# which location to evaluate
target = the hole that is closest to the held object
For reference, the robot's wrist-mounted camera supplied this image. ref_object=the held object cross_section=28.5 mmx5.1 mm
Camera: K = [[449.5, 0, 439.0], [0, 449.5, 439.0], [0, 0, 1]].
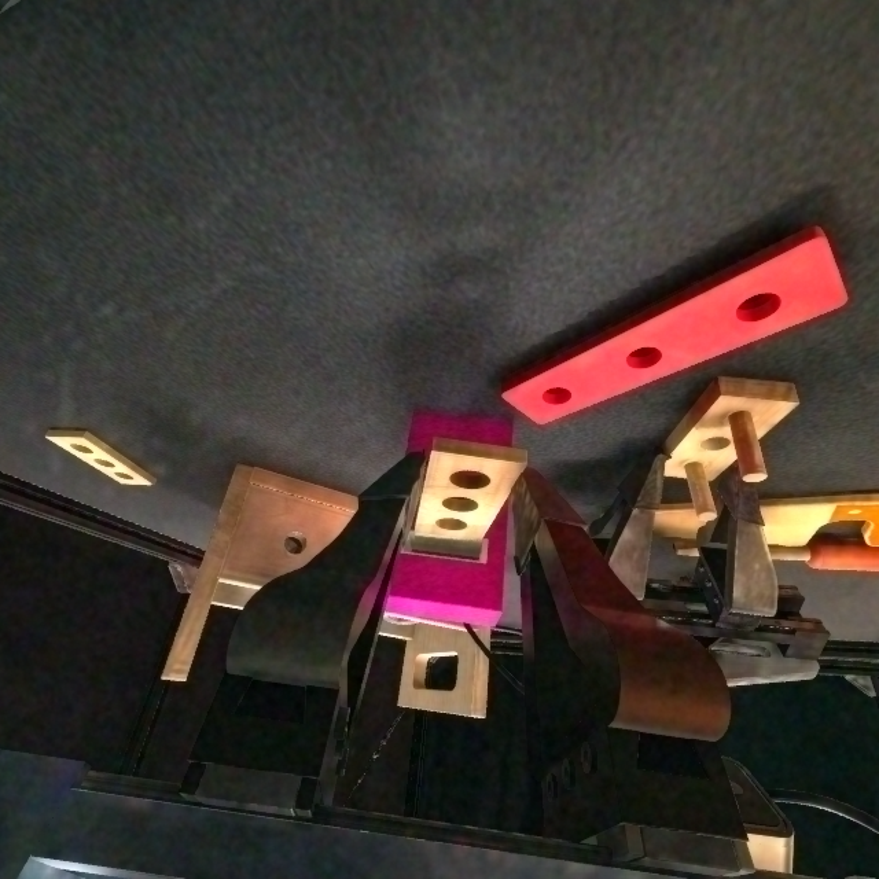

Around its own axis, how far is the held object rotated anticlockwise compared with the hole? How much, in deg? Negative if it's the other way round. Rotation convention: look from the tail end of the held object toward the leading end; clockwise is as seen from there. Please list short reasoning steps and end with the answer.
Across its leading end, its midline runs from (414, 526) to (481, 535)
Matched to the hole, that would run from (414, 525) to (480, 536)
So it's rolled about 2° anticlockwise
So: 2
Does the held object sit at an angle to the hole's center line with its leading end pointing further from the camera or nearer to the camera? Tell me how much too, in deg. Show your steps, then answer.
Leading end at (448, 531)
50 mm back along its center line: (468, 478)
If it were straight, that would be at (446, 479)
The difference has a component of 0.8 px further from the camera
At about 2.74 px/mm, that's 0.8 / 2.74 = 0.3 mm
Its tail end leans asin(0.3 / 50) = 0° that way
So: 0 degrees
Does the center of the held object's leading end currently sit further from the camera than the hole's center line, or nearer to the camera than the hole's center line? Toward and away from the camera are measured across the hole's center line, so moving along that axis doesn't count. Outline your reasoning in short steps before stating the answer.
Leading end at (448, 531), hole at (443, 545)
Gap along the axis ≈ 1.9 mm
Pushed straight in, it lands at (448, 532)
Its miss has a component of 13.0 px further from the camera
Scale that way ≈ 2.29 px/mm
Offset = 13.0 / 2.29 = 5.7 mm
So: further
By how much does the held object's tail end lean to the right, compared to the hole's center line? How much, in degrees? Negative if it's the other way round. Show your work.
Leading end at (448, 531)
50 mm back along its center line: (468, 478)
If it were straight, that would be at (446, 479)
The difference has a component of 21.8 px to the right
At about 3.03 px/mm, that's 21.8 / 3.03 = 7.2 mm
Its tail end leans asin(7.2 / 50) = 8° that way, so its leading end points to the left
So: 8
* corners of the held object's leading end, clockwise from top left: (415, 520), (481, 529), (480, 541), (414, 532)
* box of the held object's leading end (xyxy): [414, 520, 481, 541]
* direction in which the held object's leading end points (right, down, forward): [-0.12, 0.52, 0.85]
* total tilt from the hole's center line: 8 degrees
